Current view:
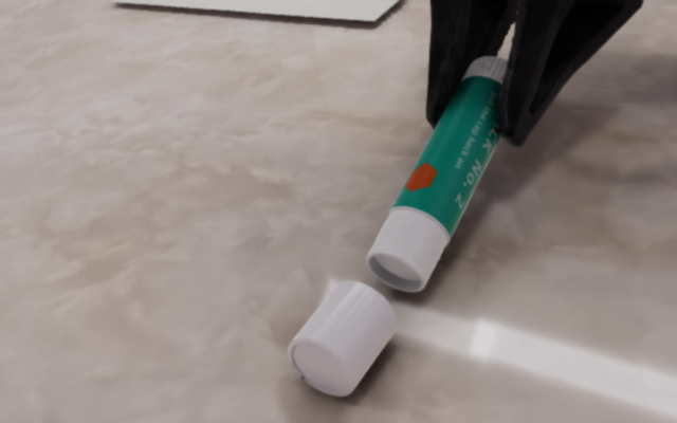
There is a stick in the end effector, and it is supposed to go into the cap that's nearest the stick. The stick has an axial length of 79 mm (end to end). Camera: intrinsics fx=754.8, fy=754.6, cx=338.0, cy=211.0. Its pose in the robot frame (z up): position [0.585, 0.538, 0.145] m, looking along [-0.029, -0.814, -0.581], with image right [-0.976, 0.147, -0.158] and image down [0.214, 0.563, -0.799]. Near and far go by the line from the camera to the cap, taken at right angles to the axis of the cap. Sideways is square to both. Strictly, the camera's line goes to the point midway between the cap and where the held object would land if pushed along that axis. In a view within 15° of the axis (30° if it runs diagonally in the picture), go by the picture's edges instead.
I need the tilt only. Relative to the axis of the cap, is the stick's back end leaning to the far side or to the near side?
Near side

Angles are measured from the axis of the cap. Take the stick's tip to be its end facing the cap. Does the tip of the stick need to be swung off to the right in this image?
No.

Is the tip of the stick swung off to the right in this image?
Yes.

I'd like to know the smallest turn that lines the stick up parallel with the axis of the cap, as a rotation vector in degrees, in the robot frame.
[12, -10, 0]

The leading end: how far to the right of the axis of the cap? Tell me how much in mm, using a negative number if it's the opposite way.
0.6

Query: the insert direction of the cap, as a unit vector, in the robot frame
[0.64, 0.77, 0.00]

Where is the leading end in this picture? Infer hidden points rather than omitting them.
[394, 273]

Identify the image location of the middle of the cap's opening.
[364, 309]

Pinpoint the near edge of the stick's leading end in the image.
[404, 262]

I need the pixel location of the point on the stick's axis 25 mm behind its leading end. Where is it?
[430, 204]

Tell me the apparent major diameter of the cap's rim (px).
71 px

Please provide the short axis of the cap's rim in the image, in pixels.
41 px

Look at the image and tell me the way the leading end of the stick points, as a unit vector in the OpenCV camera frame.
[-0.45, 0.76, -0.47]

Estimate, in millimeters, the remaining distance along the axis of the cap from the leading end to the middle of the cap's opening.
15.7 mm

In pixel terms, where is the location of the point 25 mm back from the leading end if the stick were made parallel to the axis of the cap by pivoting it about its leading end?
[434, 220]
